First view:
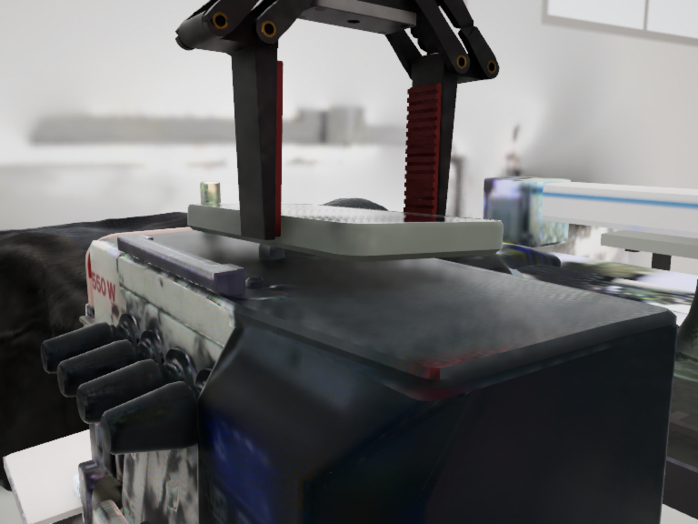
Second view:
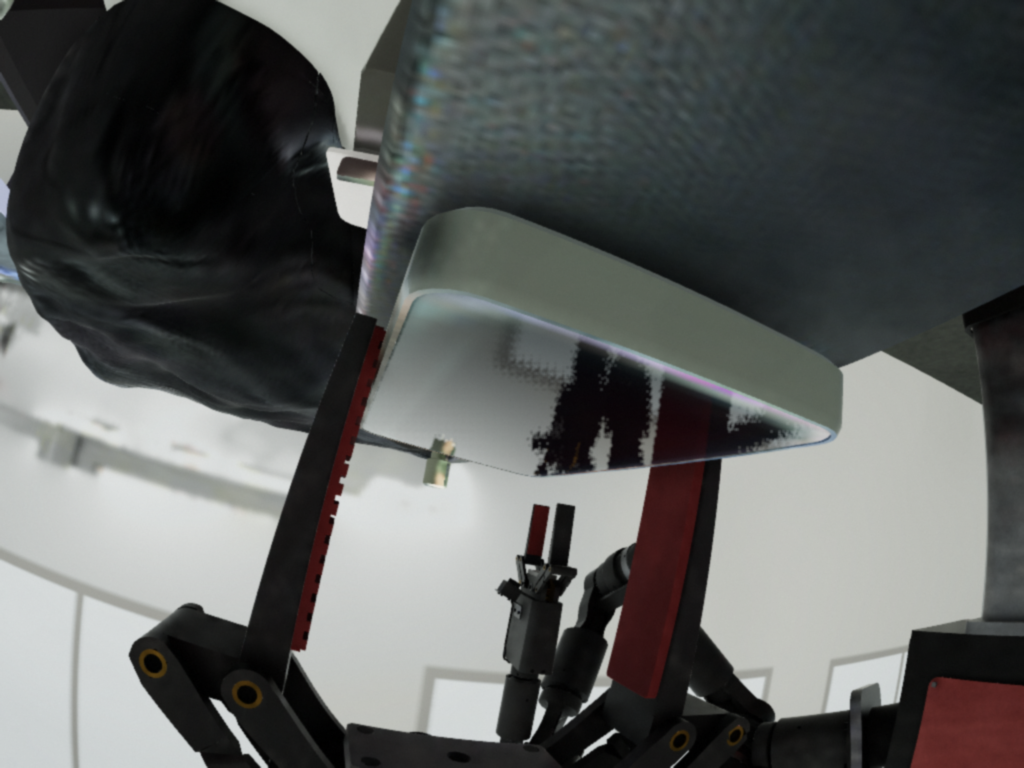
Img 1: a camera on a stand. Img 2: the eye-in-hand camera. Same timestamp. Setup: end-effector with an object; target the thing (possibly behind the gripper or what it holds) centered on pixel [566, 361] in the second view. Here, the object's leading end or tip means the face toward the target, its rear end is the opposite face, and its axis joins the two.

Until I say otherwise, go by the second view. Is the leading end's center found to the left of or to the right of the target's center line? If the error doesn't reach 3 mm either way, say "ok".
left
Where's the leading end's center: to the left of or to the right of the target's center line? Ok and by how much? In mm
12.1 mm left
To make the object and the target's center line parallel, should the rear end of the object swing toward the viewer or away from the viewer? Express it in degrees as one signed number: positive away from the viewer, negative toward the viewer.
-0.6
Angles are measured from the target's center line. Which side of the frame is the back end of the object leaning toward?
Left
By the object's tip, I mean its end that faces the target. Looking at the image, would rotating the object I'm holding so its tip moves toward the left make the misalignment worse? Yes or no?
No
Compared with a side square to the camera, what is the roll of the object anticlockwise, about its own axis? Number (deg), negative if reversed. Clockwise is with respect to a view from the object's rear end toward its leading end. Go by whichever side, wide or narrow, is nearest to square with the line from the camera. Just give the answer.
-16.5
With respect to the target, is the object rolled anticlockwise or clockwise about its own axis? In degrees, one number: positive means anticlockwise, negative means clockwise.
-0.6
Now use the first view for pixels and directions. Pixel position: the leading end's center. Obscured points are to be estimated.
[324, 239]
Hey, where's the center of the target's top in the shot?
[308, 264]
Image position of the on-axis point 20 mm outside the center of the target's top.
[307, 222]
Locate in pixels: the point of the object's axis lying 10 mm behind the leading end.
[324, 218]
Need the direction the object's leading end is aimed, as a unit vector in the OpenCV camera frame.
[-0.03, 0.99, 0.12]
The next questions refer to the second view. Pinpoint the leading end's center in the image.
[520, 389]
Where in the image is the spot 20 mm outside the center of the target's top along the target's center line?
[558, 429]
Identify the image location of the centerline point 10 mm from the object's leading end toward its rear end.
[512, 423]
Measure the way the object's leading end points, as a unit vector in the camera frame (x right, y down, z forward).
[0.22, -0.94, 0.27]
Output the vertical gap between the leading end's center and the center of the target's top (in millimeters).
10.2
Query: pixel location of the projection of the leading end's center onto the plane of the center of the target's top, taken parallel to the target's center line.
[525, 355]
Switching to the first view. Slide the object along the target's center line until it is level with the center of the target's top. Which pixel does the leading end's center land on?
[324, 260]
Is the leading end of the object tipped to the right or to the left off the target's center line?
left
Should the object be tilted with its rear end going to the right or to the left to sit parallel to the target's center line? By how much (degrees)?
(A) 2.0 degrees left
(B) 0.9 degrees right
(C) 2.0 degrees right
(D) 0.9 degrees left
A
